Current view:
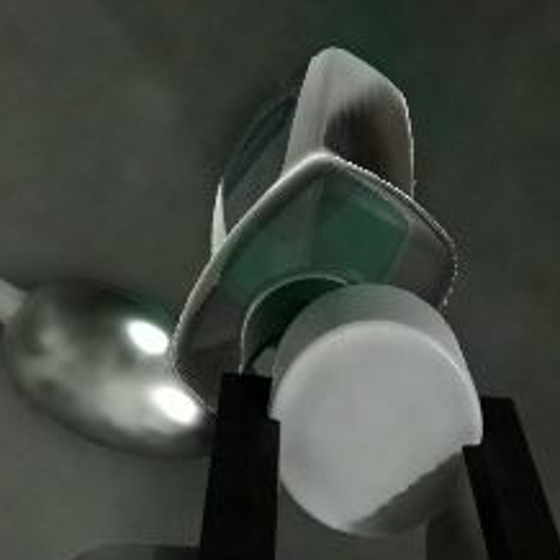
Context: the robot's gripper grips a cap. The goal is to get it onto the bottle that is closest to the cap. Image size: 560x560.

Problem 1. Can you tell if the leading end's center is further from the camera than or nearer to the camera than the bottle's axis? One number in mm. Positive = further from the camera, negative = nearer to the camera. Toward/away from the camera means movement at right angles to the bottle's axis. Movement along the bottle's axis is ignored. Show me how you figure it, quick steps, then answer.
Leading end at (369, 379), bottle at (314, 397)
Gap along the axis ≈ 8.4 mm
Pushed straight on, it lands at (365, 349)
Its miss has a component of 44.9 px nearer to the camera
Scale that way ≈ 7.31 px/mm
Offset = 44.9 / 7.31 = 6.1 mm
=> -6.1

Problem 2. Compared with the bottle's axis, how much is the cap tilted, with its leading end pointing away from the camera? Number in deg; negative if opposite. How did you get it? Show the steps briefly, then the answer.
If it were straight, the cap would be seen about 26° from end-on
It's seen about 16° from end-on
Its back end leans 26 - 16 = 10° nearer to the camera, so its leading end points further from the camera
=> 10

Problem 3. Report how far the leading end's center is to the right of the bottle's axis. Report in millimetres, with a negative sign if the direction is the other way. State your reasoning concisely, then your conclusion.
Leading end at (369, 379), bottle at (314, 397)
Gap along the axis ≈ 8.4 mm
Pushed straight on, it lands at (365, 349)
Its miss has a component of 53.4 px to the right
Scale that way ≈ 7.78 px/mm
Offset = 53.4 / 7.78 = 6.9 mm
=> 6.9
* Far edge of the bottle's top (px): (319, 470)
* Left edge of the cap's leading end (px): (272, 385)
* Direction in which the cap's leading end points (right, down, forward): [-0.01, 0.01, 1.00]
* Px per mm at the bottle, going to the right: 7.8
